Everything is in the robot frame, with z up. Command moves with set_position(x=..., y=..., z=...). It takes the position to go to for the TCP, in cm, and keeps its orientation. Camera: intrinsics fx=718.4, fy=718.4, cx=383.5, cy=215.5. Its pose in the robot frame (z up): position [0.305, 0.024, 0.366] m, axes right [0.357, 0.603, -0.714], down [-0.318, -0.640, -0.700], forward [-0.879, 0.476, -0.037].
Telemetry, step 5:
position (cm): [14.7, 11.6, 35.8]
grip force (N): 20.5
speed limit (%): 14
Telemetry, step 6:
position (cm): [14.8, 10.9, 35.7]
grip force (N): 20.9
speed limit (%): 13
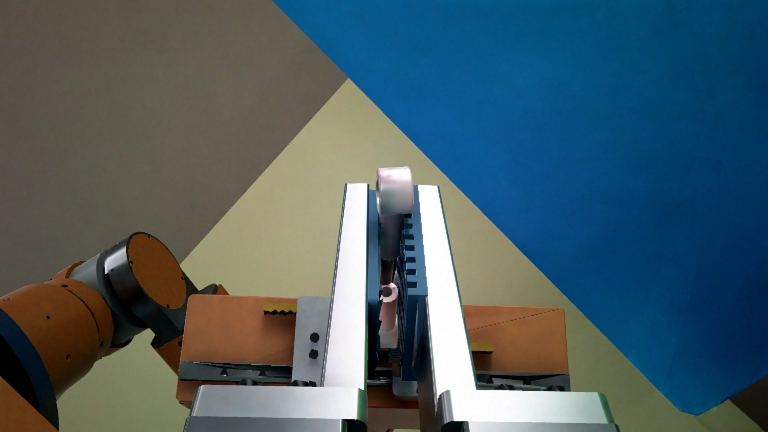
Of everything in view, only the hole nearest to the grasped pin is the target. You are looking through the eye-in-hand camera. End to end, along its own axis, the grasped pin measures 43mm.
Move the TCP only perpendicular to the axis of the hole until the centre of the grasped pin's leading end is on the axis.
set_position(x=14.8, y=11.1, z=35.7)

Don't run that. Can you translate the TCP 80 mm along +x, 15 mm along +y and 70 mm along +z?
set_position(x=22.8, y=12.4, z=42.7)

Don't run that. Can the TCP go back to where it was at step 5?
set_position(x=14.7, y=11.6, z=35.8)
